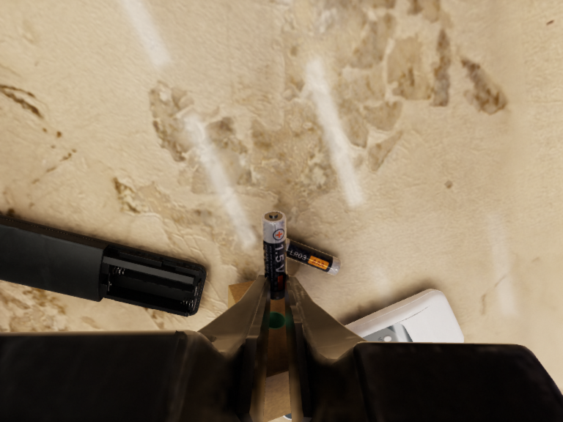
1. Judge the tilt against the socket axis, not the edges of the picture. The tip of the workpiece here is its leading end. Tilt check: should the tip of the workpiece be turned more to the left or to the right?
left

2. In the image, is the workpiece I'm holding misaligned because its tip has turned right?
Yes

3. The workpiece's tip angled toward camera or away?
away

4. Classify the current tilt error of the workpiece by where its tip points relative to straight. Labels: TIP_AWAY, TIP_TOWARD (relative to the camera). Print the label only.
TIP_AWAY
